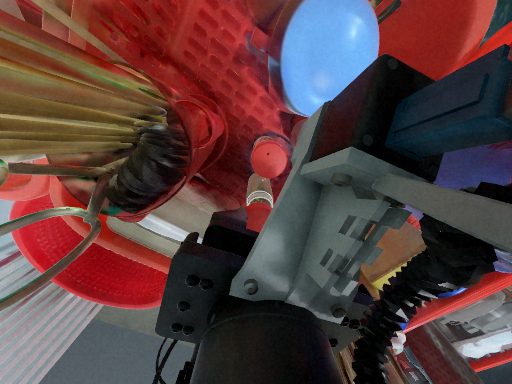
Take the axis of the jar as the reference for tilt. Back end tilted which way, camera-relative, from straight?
Toward the camera.
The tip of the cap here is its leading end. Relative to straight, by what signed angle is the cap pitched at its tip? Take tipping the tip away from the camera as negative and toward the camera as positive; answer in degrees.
-11°
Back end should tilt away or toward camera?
away
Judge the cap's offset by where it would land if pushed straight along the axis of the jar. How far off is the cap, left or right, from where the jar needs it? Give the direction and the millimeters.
2.5 mm left
